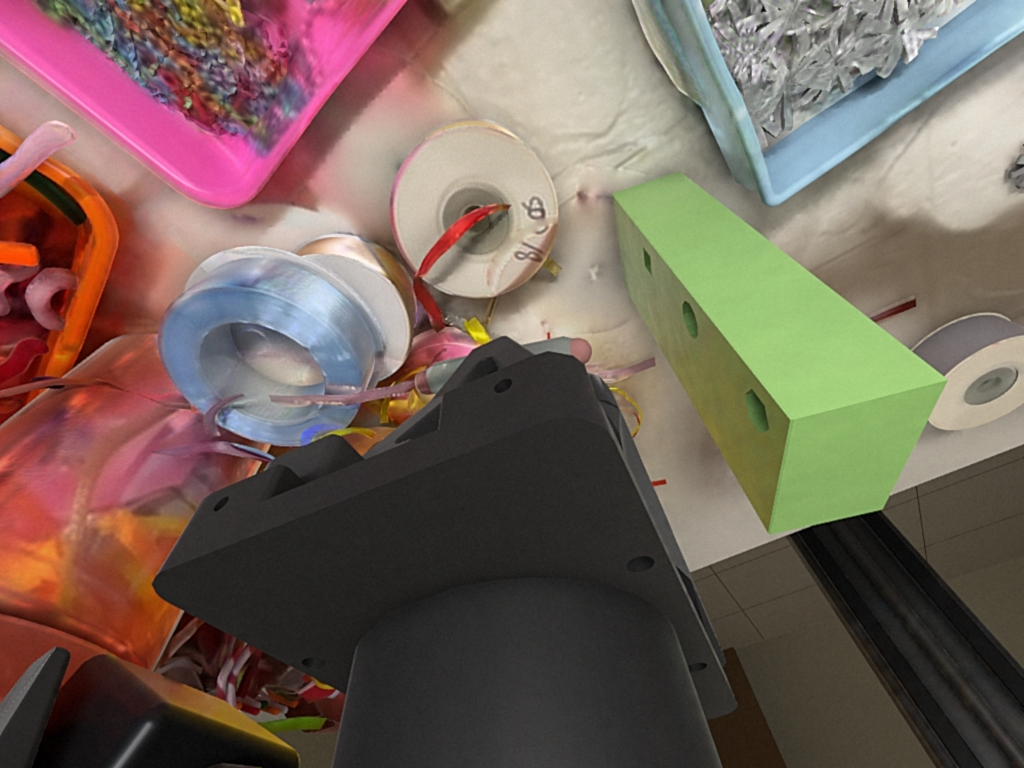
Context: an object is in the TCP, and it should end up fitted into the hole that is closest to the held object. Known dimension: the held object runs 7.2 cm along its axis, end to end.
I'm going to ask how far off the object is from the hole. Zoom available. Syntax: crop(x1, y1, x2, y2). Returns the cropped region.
crop(540, 250, 730, 440)
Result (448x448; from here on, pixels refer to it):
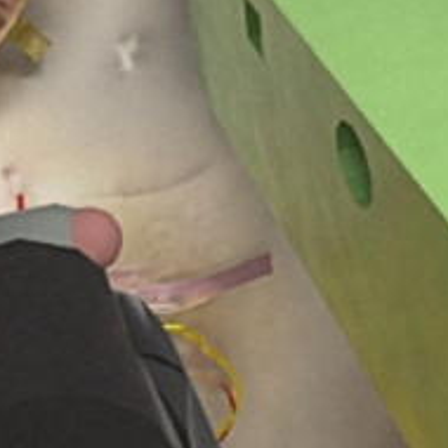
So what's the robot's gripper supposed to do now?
Swing the object's tail end 5 degrees toward the bottom of the picture and 22 degrees nearer to the camera, pivoting on its leading end. Shift the object 4 mm further from the camera. Then guide it straight in.
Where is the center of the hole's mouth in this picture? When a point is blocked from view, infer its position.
[353, 164]
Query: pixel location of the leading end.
[119, 234]
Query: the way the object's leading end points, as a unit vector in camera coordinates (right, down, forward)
[0.87, -0.15, -0.47]
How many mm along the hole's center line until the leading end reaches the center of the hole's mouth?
33 mm
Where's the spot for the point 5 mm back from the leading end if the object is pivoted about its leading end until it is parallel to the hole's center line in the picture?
[84, 244]
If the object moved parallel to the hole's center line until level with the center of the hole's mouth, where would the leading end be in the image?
[362, 164]
